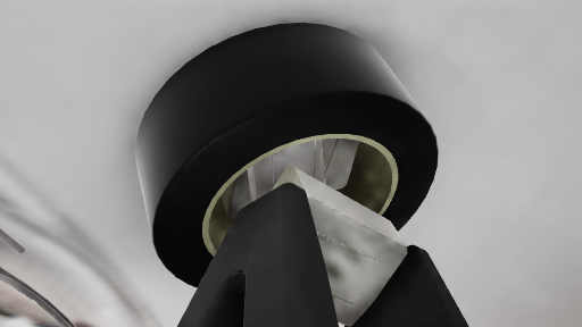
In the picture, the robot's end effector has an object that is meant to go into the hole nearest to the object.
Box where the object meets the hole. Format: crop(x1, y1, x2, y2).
crop(120, 7, 440, 327)
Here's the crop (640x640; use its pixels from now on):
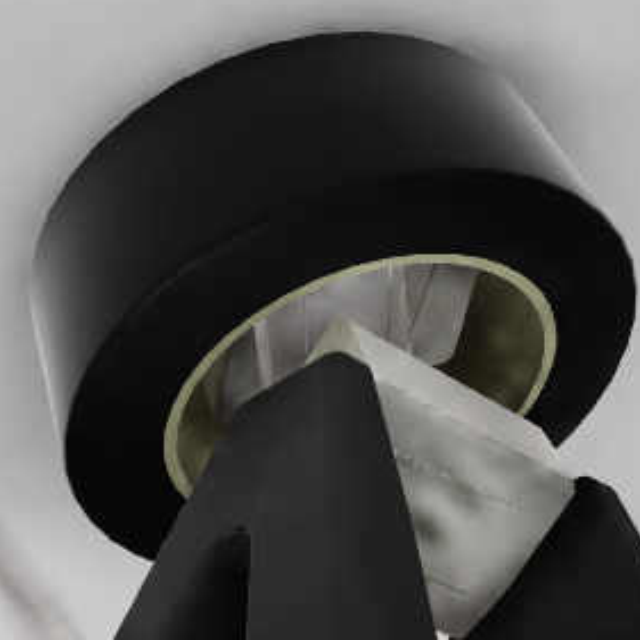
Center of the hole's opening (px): (367, 407)
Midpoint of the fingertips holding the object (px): (432, 443)
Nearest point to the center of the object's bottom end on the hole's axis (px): (392, 463)
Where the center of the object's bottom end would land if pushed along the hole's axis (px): (368, 404)
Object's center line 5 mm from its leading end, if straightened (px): (413, 503)
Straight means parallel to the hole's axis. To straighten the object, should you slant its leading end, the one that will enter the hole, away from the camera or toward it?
toward
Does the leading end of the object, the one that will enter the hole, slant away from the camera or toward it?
away
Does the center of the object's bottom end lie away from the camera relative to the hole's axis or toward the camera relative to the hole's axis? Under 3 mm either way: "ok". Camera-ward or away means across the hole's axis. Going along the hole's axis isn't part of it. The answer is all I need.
ok
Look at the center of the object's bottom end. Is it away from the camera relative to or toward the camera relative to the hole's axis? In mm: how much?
Toward, 0.5 mm
